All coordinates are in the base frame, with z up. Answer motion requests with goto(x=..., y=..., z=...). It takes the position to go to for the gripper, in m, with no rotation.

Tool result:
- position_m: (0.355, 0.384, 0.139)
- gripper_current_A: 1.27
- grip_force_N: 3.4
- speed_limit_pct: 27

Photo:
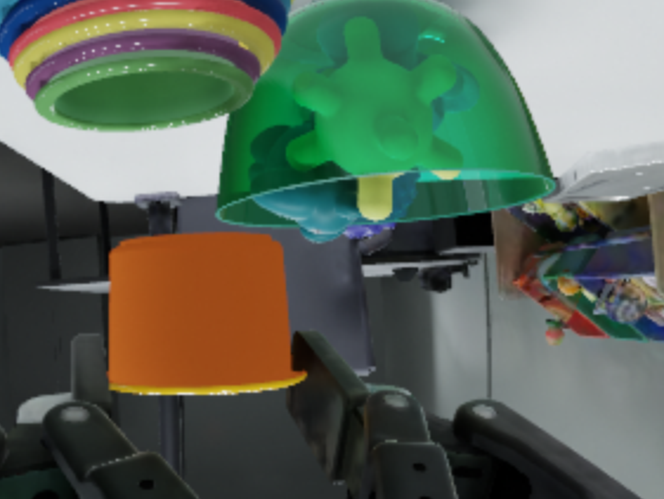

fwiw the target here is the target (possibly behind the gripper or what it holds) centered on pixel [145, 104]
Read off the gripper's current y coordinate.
0.384 m
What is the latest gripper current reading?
1.27 A
